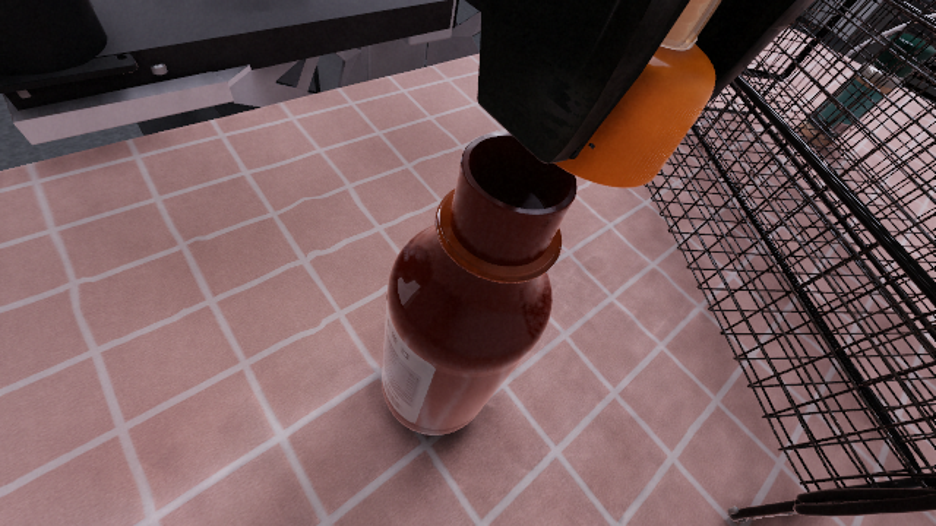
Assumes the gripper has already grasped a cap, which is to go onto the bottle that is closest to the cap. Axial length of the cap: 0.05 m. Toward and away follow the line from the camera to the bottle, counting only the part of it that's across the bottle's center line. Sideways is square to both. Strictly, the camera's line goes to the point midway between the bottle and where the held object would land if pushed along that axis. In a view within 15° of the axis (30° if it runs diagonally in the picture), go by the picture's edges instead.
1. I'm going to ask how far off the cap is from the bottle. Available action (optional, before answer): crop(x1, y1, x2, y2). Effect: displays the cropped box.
crop(410, 0, 790, 380)
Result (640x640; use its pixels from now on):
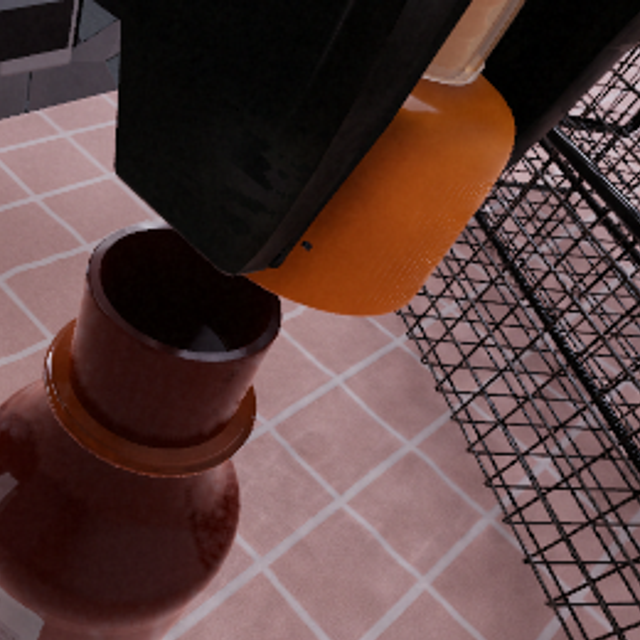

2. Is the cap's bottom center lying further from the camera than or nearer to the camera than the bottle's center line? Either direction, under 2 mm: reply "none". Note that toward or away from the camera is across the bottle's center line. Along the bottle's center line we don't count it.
further

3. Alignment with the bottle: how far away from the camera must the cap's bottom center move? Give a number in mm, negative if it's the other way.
-12.0

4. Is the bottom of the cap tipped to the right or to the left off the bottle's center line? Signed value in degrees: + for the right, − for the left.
-3

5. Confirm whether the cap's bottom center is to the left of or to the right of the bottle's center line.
right

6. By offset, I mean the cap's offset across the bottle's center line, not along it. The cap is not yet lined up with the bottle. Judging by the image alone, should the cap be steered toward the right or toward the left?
Toward the left

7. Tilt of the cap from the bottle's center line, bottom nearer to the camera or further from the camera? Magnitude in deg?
nearer, 4 deg

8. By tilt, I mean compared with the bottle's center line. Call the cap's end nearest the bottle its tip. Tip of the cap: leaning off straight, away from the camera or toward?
Toward
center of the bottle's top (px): (187, 286)
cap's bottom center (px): (298, 229)
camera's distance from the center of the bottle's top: 8.3 cm
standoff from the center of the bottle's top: 5.4 mm
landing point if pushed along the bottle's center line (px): (280, 263)
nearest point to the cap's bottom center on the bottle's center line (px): (201, 250)
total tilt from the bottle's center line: 5 deg
